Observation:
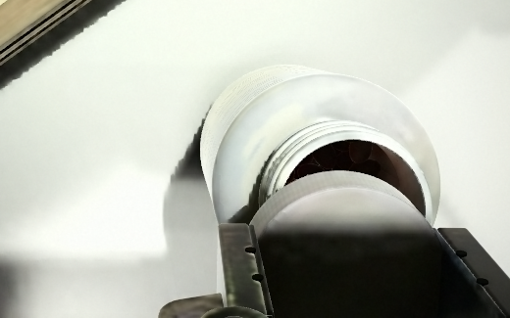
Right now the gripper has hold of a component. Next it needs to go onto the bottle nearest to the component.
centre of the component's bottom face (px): [335, 262]
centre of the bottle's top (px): [352, 211]
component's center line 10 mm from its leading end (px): [346, 282]
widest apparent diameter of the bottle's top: 163 px
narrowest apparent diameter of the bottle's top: 158 px
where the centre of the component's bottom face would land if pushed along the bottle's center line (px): [331, 257]
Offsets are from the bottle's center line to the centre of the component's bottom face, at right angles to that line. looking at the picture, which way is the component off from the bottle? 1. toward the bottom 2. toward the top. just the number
1
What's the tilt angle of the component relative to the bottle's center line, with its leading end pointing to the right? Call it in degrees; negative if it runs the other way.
1
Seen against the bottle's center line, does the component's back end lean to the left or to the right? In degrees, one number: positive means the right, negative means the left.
-1
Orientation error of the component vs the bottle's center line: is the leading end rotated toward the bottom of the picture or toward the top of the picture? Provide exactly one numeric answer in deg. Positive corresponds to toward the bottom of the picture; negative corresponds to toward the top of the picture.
-5
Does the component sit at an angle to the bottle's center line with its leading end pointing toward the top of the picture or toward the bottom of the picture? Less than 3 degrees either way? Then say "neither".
up
